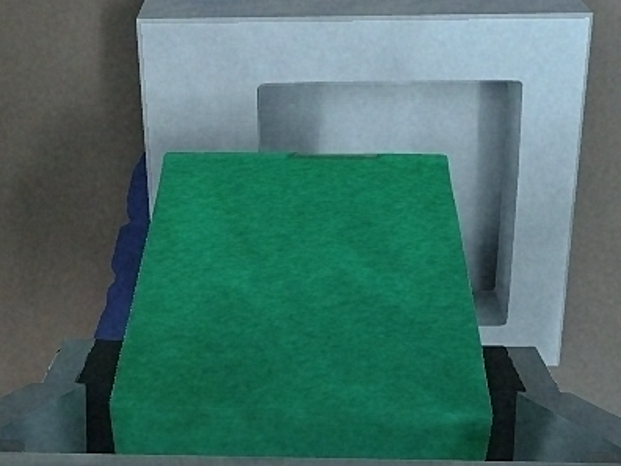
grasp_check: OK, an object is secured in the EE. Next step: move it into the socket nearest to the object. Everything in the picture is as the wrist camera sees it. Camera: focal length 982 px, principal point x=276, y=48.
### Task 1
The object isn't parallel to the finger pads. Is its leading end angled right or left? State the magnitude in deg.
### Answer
Left, 1°
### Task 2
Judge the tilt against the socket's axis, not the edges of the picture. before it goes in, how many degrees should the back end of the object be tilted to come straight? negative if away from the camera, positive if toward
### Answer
+11°
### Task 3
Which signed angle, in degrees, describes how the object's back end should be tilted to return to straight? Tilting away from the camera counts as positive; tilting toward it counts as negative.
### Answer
-11°
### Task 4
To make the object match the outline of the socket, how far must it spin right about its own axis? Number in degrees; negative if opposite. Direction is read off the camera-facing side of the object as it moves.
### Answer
-1
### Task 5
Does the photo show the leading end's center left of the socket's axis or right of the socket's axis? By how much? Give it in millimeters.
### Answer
Left, 16.7 mm
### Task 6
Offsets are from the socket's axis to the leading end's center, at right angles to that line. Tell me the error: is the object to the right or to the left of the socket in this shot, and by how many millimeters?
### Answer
To the left, 16.7 millimeters
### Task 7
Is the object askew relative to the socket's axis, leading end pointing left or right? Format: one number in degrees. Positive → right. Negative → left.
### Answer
1
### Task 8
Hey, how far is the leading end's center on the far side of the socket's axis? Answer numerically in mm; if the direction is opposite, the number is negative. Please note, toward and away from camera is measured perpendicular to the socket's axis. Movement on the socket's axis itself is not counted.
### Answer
-5.2
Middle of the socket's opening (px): x=386, y=210
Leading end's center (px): x=304, y=269
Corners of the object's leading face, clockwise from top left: x=162, y=151, x=451, y=153, x=425, y=370, x=178, y=369
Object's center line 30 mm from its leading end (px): x=307, y=413
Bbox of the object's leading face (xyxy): [162, 151, 451, 370]
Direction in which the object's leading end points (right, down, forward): [0.01, -0.52, 0.85]
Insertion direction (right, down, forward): [0.01, -0.34, 0.94]
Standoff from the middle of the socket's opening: 26.6 mm
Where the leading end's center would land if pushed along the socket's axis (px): x=301, y=196
